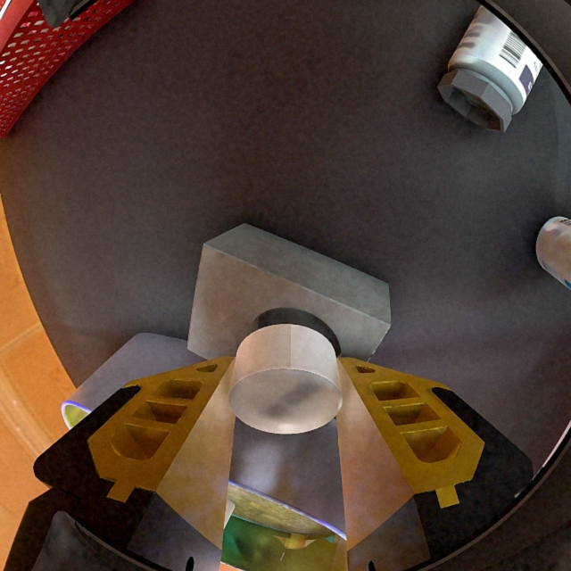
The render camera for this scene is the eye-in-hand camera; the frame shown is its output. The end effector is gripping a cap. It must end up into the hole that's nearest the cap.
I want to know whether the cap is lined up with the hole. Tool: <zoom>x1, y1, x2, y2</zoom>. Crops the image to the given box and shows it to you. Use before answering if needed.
<zoom>170, 280, 360, 470</zoom>
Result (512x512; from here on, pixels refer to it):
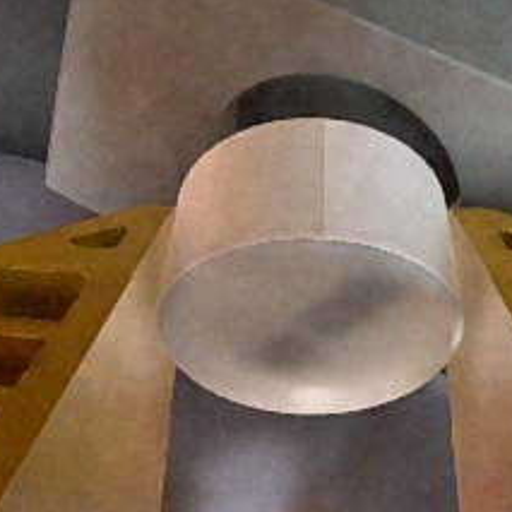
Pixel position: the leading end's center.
(311, 219)
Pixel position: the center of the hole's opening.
(328, 191)
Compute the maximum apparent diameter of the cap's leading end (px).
266 px
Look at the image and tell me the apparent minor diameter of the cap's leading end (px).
184 px
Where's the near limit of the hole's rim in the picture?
(376, 88)
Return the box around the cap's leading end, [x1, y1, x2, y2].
[178, 116, 444, 300]
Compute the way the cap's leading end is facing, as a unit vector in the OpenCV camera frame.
[0.01, -0.51, 0.86]
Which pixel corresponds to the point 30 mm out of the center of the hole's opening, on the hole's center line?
(251, 348)
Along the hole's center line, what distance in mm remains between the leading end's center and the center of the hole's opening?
7 mm
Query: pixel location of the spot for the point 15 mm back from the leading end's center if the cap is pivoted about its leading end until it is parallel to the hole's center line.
(273, 297)
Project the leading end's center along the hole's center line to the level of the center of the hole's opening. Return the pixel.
(326, 187)
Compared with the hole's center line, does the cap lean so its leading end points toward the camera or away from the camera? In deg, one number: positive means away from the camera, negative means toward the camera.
-1
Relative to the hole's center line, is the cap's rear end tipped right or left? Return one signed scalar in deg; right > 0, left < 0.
18
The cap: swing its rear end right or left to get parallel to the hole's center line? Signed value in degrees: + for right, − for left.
-18
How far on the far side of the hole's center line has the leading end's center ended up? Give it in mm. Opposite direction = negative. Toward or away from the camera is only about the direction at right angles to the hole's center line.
0
